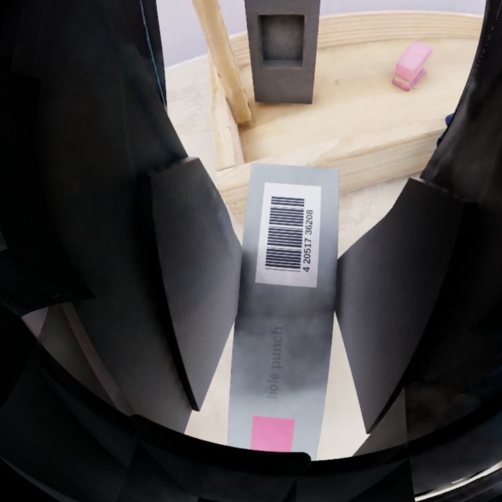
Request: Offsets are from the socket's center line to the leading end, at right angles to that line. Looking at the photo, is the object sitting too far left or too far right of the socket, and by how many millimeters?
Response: Too far right, 18 mm
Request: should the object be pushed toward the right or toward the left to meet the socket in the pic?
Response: toward the left
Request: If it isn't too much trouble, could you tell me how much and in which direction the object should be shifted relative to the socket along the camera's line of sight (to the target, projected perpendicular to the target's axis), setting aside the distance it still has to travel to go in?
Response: 2 mm away from the camera
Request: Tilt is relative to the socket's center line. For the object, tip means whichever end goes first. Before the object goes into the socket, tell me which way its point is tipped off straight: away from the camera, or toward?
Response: Toward
